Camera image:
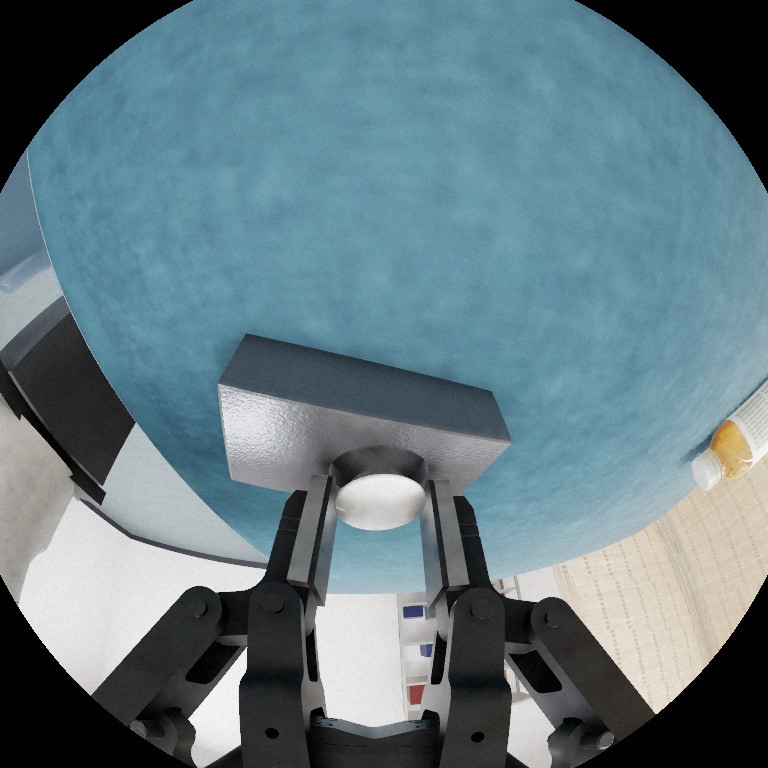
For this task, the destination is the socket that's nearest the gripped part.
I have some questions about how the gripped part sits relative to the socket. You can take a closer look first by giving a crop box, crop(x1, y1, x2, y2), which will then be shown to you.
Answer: crop(300, 430, 460, 590)
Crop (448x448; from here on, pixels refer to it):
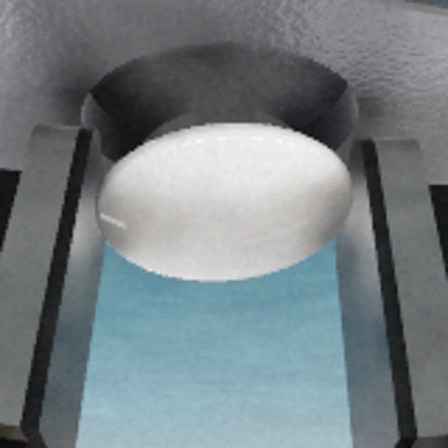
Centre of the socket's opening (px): (219, 125)
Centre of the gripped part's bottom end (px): (220, 162)
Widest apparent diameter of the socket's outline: 276 px
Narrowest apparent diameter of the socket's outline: 143 px
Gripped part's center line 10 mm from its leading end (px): (227, 231)
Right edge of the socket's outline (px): (356, 118)
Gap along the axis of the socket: 5 mm
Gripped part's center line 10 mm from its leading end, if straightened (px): (222, 240)
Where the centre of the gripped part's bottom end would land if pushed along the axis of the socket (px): (219, 127)
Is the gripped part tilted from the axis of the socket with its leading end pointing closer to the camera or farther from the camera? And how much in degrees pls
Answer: 11° farther
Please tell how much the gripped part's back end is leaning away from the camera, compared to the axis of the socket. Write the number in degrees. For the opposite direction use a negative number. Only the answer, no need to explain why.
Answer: -11
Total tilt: 11°
